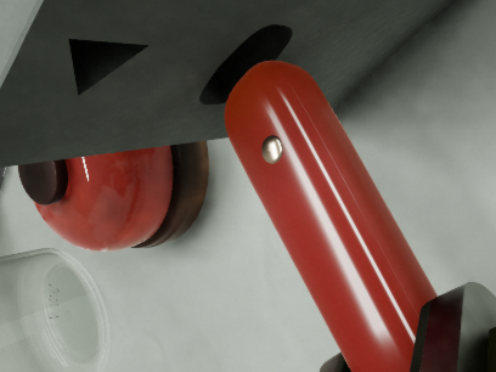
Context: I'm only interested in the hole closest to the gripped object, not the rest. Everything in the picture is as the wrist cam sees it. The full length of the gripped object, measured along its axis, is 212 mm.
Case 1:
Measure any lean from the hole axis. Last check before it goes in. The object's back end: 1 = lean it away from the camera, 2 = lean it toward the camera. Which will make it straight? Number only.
1
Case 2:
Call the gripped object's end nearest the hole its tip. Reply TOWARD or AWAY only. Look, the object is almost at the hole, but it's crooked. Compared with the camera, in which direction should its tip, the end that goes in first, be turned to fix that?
TOWARD
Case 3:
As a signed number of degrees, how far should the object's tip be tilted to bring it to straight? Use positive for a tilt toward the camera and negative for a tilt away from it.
+8°
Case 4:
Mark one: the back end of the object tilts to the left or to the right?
left
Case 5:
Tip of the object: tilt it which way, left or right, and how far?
5° to the left
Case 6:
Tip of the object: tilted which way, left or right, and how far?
5° to the right
